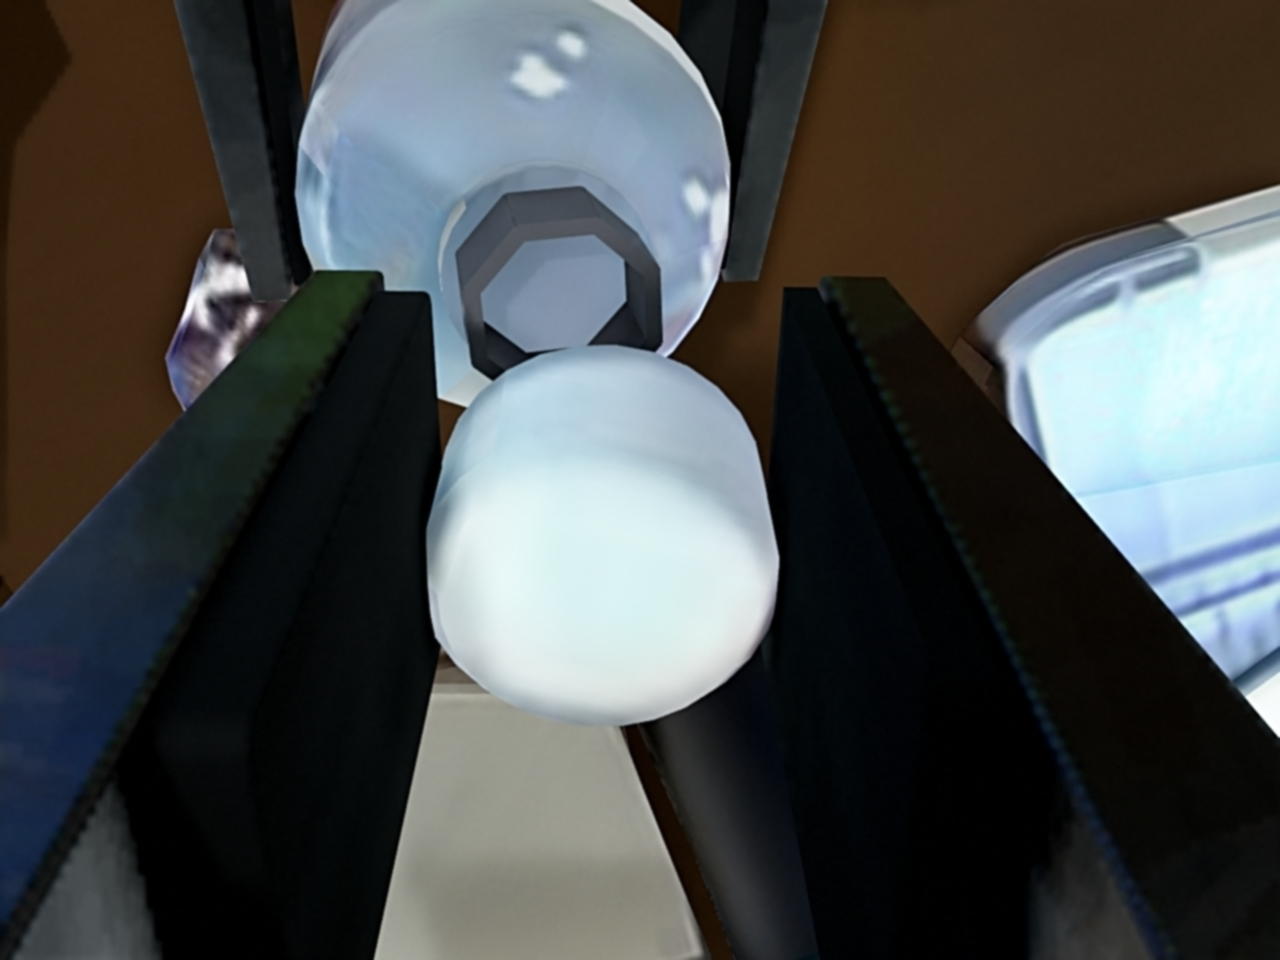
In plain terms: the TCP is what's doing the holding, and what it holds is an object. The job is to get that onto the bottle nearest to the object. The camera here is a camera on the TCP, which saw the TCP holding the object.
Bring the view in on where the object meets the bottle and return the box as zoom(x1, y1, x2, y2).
zoom(270, 70, 950, 750)
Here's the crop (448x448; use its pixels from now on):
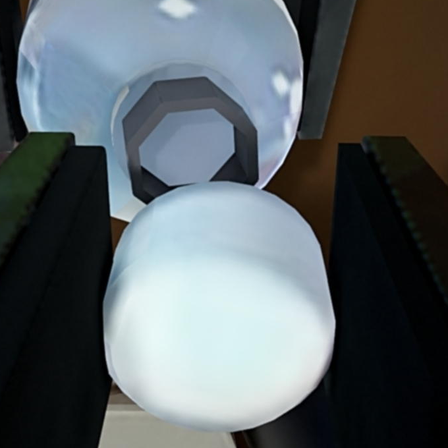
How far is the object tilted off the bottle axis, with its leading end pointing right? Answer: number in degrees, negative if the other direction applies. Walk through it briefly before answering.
Leading end at (219, 277)
10 mm back along its center line: (217, 333)
If it were straight, that would be at (237, 330)
The difference has a component of 19.9 px left
At about 10.75 px/mm, that's 19.9 / 10.75 = 1.9 mm
Its back end leans asin(1.9 / 10) = 11° that way, so its leading end points right
So: 11
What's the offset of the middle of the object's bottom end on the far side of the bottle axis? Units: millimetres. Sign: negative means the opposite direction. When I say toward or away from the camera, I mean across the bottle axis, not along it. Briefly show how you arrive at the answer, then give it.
Leading end at (219, 277), bottle at (194, 163)
Gap along the axis ≈ 20.3 mm
Pushed straight on, it lands at (191, 199)
Its miss has a component of 32.2 px away from the camera
Scale that way ≈ 7.39 px/mm
Offset = 32.2 / 7.39 = 4.4 mm
So: 4.4
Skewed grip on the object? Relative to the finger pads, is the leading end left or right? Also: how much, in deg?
0°
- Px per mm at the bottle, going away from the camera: 7.6
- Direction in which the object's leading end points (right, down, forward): [-0.01, -0.51, 0.86]
